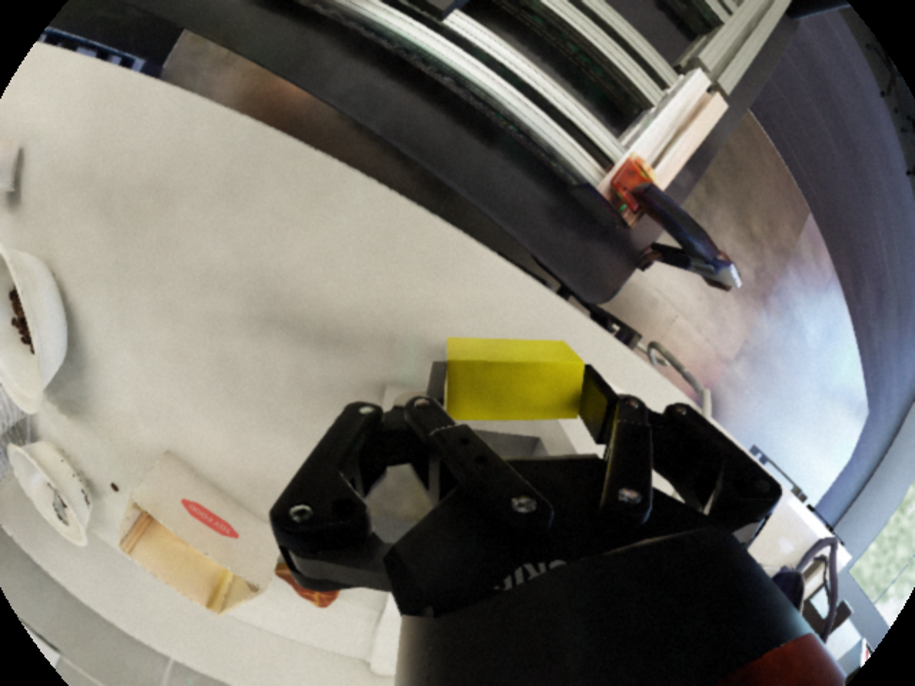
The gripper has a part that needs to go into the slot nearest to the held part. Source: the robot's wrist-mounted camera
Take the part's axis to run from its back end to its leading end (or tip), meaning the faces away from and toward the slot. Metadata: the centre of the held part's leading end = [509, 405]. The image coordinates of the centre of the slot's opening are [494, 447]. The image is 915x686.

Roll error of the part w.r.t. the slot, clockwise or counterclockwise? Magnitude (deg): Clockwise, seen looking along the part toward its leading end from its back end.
clockwise, 4.0 deg
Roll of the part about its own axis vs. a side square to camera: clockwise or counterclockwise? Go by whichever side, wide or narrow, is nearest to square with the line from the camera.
counterclockwise
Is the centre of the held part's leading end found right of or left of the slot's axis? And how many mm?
0 mm
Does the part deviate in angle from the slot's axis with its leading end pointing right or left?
right
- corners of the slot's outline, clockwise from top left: [433, 423], [540, 437], [556, 471], [435, 459]
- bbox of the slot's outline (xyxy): [433, 423, 556, 471]
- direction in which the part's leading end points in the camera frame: [-0.04, 0.94, 0.33]
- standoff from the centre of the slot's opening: 26 mm
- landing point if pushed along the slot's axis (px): [494, 448]
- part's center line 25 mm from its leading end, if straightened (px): [524, 358]
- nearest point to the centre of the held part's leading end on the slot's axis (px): [509, 405]
